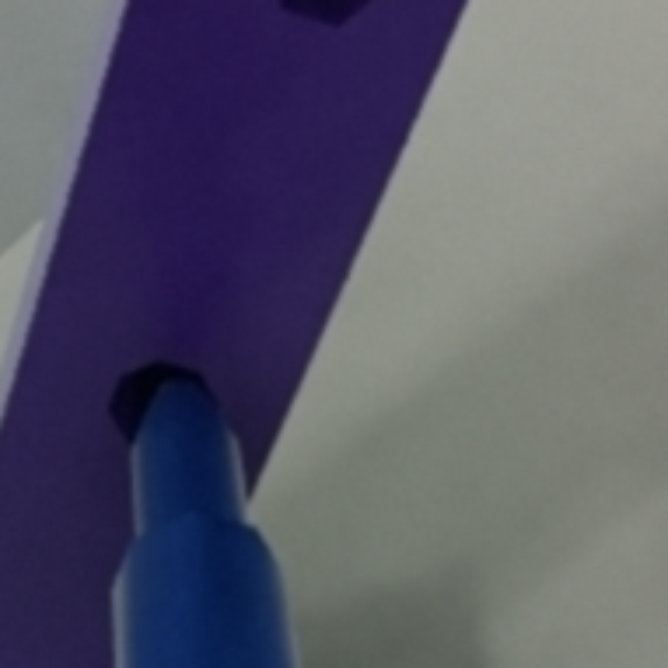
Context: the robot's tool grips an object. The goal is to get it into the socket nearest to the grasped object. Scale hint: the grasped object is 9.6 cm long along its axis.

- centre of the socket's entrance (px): (163, 408)
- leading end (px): (179, 397)
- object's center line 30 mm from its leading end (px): (199, 590)
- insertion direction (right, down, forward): [0.05, -0.63, 0.77]
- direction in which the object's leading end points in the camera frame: [-0.04, -0.60, 0.80]
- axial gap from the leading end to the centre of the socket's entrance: 4 mm
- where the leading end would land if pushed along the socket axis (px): (180, 371)
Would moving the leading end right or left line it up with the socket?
left
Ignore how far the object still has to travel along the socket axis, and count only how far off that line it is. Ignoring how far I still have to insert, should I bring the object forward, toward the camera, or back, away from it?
I should bring it back.
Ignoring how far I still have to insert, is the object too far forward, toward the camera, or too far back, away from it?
It's too far forward.
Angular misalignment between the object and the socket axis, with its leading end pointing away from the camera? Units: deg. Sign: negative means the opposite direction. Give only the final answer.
+2.3
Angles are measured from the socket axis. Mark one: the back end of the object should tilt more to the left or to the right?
left
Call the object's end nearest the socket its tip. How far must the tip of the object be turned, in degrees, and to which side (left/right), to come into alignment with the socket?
5.1 degrees, right
